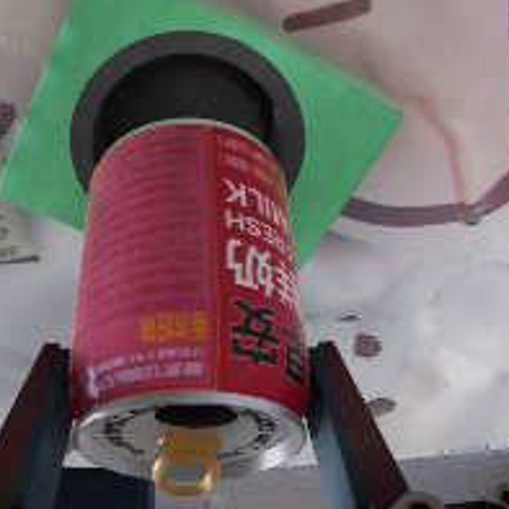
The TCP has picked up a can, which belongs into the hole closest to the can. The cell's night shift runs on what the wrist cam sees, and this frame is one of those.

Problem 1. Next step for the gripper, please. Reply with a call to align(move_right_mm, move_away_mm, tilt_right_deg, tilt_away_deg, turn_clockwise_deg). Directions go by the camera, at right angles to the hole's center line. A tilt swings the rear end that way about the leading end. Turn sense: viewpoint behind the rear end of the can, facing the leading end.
align(0.0, -10.1, 0, -20, 0)
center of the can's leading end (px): (187, 189)
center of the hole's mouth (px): (187, 146)
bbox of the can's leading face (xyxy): [94, 118, 281, 246]
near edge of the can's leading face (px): (187, 118)
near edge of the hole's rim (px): (186, 53)
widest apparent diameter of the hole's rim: 191 px
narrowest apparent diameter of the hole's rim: 175 px
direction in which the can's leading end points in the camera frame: [-0.01, -0.78, 0.62]
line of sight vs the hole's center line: 22.5 deg
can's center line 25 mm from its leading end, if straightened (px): (188, 226)
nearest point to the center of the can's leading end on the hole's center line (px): (187, 161)
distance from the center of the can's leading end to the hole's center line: 10.1 mm
